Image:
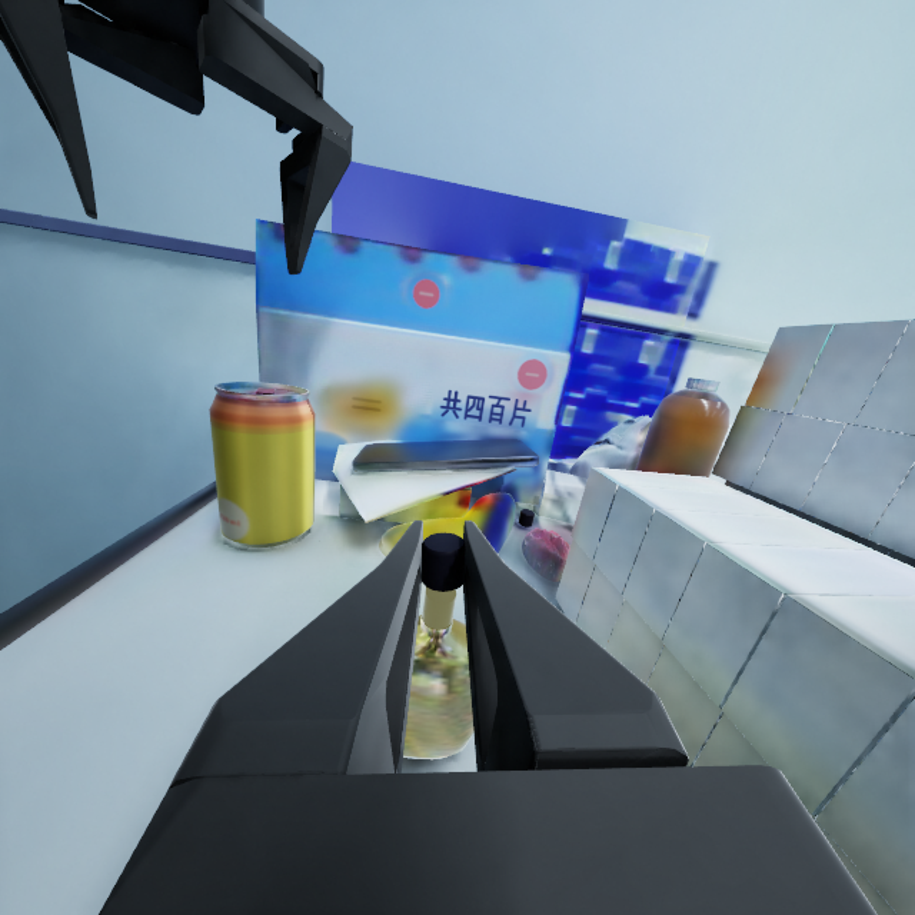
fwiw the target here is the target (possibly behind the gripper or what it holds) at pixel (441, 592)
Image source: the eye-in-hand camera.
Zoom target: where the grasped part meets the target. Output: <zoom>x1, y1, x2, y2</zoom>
<zoom>370, 510, 520, 660</zoom>
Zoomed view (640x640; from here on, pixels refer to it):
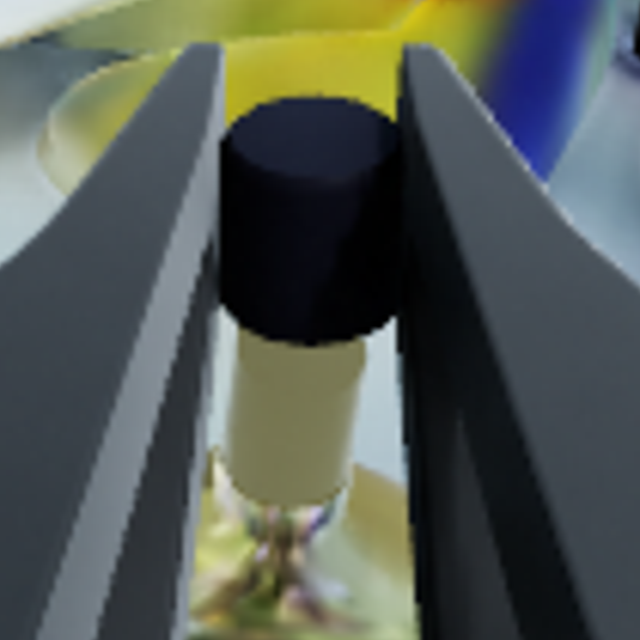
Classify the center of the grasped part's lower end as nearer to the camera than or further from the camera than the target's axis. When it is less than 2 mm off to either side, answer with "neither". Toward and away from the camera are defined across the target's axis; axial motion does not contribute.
Nearer
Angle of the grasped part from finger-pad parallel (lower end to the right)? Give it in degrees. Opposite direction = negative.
0.1
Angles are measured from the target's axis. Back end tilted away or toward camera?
away
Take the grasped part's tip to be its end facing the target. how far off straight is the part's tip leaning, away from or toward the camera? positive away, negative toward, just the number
-3.8°
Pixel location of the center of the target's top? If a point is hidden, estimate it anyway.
(301, 348)
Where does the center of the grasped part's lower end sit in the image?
(311, 292)
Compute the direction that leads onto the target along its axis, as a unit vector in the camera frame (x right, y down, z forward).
[-0.14, 0.94, 0.30]
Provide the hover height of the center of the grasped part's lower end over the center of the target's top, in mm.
9.7 mm
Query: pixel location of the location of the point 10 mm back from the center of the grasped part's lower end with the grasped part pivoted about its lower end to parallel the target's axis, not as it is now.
(327, 185)
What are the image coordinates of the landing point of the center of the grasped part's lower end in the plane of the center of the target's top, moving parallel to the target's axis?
(297, 390)
